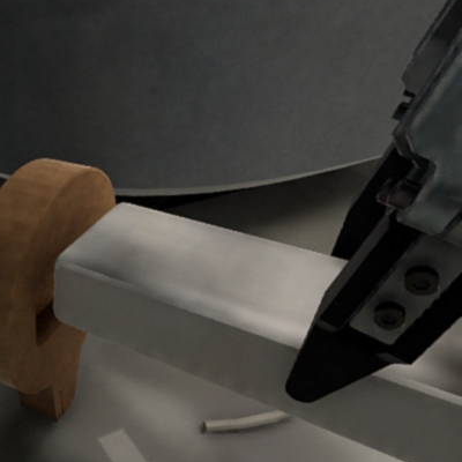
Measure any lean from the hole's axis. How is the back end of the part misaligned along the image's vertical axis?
Tilted down

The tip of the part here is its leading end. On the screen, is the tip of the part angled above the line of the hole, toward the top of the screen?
Yes

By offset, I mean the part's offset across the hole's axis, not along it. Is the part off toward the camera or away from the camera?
toward the camera

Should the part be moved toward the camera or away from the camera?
away from the camera

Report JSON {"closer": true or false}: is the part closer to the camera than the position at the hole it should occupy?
{"closer": true}

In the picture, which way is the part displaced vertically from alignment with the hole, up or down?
Up

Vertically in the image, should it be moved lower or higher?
Lower

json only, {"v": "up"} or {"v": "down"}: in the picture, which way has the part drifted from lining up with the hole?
{"v": "up"}
